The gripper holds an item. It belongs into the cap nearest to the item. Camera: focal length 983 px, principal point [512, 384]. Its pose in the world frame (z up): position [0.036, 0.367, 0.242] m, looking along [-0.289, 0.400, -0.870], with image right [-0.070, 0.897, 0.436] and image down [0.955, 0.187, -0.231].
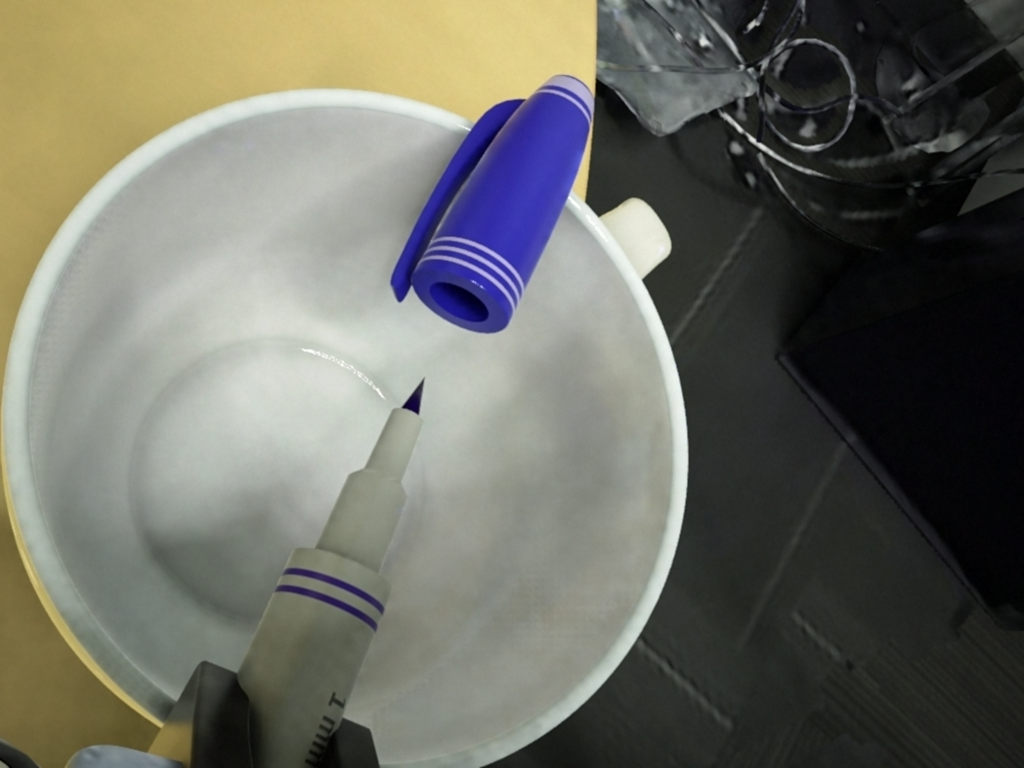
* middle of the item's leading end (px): [425, 376]
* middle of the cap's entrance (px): [458, 302]
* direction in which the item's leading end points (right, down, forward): [0.31, -0.83, 0.47]
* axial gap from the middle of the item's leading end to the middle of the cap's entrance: 14.1 mm
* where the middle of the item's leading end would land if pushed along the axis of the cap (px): [461, 308]
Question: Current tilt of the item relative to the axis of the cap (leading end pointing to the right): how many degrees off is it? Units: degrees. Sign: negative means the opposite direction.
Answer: -4
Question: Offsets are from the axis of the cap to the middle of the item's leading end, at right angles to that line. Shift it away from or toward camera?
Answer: Toward
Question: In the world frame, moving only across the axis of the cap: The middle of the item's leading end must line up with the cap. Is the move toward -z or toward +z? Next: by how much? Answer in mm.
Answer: 1.4 mm +z
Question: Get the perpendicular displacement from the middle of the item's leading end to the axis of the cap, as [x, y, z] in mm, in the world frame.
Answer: [-0.4, -1.0, 1.4]
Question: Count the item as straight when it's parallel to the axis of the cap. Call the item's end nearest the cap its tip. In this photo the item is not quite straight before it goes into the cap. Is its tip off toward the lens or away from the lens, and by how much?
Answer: Away from the lens, 5°
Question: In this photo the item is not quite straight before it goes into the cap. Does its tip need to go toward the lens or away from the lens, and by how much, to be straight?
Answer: Toward the lens, 5°
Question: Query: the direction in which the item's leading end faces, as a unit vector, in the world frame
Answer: [-0.95, 0.31, -0.08]
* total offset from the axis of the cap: 1.7 mm
